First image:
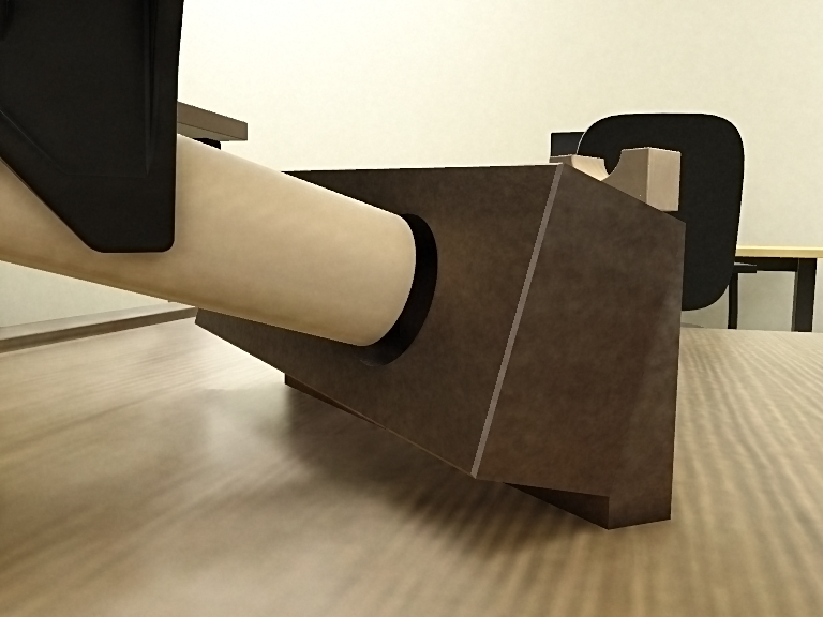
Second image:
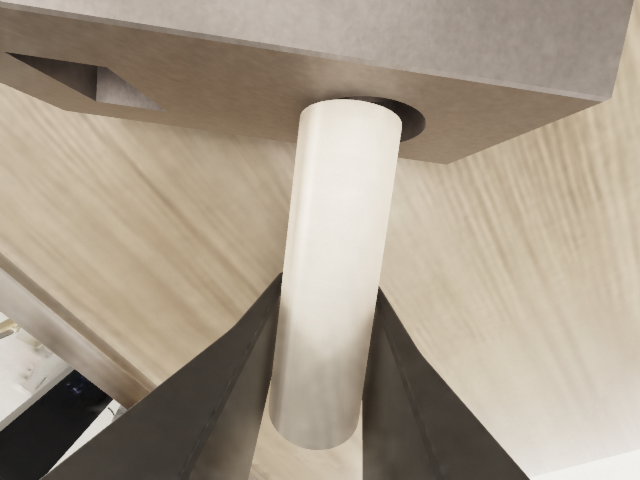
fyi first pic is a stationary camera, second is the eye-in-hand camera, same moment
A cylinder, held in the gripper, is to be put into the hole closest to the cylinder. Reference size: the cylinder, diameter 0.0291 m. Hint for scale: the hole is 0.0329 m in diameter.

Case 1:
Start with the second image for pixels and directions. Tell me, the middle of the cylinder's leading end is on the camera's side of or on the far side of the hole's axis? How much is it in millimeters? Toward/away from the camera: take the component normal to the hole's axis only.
camera's side, 1.9 mm
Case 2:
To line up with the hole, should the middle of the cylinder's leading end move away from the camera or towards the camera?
away
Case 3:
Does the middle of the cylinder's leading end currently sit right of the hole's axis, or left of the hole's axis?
left
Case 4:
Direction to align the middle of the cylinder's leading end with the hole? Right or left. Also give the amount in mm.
right, 4.7 mm
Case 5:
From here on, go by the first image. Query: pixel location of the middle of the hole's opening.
(388, 289)
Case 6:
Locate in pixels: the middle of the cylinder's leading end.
(374, 279)
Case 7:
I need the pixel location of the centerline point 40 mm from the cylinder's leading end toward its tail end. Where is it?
(195, 225)
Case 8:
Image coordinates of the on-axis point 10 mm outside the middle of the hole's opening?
(347, 277)
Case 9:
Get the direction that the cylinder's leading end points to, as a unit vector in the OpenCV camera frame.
[0.79, 0.23, 0.56]
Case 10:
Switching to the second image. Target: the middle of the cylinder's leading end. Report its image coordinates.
(349, 125)
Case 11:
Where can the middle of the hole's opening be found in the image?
(366, 126)
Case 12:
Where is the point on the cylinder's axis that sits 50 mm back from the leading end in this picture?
(328, 291)
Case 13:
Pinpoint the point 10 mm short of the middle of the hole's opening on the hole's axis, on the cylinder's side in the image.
(361, 160)
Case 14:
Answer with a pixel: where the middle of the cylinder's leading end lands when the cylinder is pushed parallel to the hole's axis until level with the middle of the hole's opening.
(350, 121)
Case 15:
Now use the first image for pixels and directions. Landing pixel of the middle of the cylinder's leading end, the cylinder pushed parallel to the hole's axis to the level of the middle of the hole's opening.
(378, 280)
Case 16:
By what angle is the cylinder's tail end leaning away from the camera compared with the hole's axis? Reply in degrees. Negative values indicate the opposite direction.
0
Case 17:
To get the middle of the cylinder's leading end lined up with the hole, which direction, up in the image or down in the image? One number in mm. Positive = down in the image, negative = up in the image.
+1.1
